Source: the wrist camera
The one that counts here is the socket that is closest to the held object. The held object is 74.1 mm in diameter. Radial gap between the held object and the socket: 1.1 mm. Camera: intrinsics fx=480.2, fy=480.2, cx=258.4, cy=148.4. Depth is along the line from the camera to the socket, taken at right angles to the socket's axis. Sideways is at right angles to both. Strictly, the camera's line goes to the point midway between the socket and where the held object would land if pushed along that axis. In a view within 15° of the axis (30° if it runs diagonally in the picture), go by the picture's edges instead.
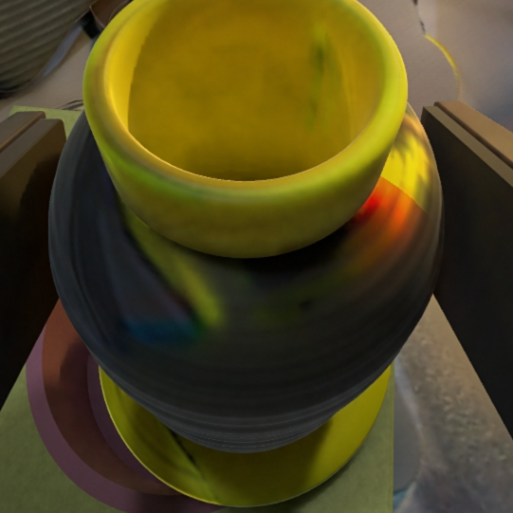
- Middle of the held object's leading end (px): (245, 327)
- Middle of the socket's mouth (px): (184, 320)
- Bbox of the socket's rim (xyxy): [42, 195, 326, 494]
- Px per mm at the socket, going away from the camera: 3.6
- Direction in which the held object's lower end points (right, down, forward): [0.00, 0.56, 0.83]
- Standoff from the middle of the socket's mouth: 3 mm
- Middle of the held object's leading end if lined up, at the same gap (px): (181, 316)
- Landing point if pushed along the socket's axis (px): (247, 330)
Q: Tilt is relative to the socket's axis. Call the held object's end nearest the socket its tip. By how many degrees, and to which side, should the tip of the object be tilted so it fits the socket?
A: 4° to the right
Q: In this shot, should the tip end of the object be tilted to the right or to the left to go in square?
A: It should be tilted to the right.
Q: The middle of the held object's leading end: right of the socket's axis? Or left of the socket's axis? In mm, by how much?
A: Right, 13 mm
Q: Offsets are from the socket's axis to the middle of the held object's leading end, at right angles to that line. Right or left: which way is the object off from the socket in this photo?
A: It's off to the right.
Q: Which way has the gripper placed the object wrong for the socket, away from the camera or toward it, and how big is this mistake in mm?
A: Toward the camera, 12 mm.
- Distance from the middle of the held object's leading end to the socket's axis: 17 mm
